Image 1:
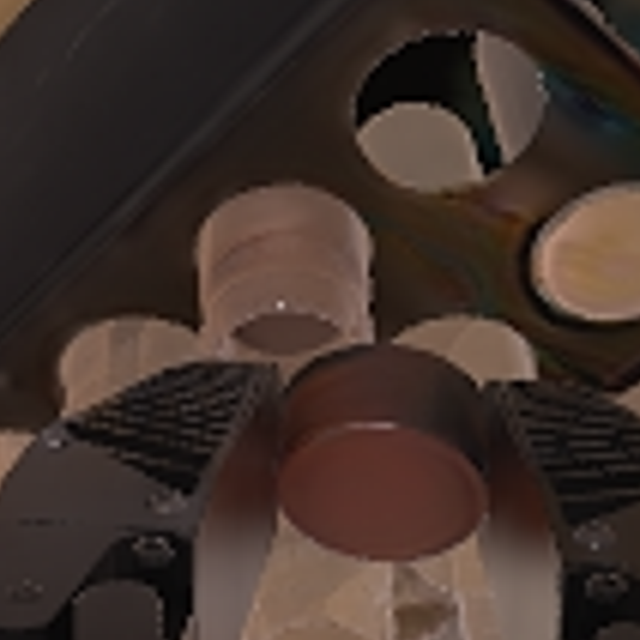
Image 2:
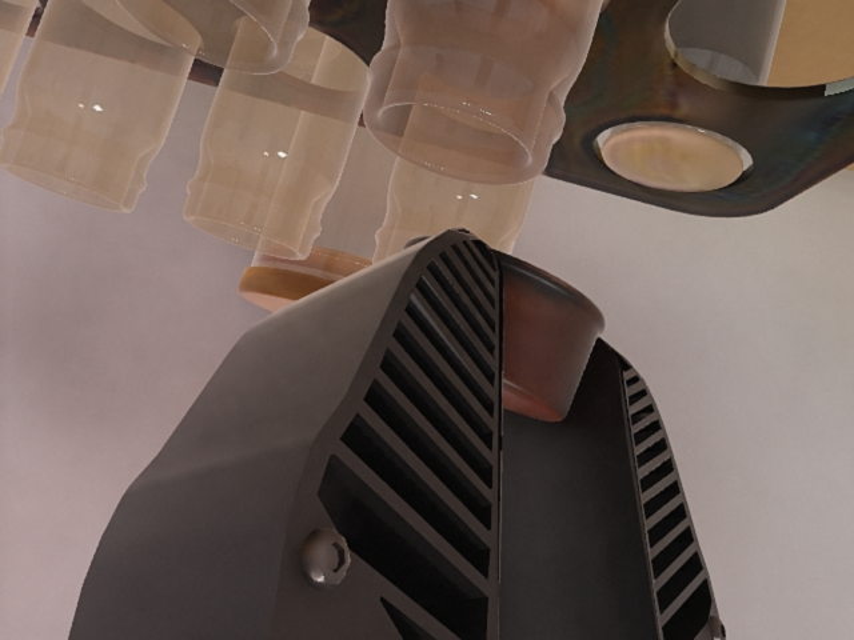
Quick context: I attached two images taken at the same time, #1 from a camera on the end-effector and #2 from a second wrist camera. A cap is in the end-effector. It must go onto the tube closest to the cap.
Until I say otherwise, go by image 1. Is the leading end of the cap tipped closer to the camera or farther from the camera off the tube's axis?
Closer
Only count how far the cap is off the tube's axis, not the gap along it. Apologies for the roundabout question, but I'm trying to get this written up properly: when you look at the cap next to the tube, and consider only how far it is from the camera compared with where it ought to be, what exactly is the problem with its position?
It's too close to the camera
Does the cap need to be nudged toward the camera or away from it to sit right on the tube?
Away from it
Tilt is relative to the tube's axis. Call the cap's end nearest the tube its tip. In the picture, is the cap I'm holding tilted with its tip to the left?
No
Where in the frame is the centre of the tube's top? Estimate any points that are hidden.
(287, 365)
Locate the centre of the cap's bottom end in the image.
(384, 417)
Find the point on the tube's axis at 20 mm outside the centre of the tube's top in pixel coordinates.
(291, 460)
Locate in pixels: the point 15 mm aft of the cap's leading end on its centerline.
(380, 499)
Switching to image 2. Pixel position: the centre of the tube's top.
(451, 148)
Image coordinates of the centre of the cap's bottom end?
(502, 286)
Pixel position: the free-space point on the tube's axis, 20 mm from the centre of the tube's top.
(410, 287)
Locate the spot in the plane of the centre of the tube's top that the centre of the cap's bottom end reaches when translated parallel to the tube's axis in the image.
(529, 189)
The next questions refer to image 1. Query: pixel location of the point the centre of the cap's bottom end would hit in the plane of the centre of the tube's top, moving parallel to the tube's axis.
(376, 346)
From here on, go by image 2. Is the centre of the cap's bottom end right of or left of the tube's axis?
Right
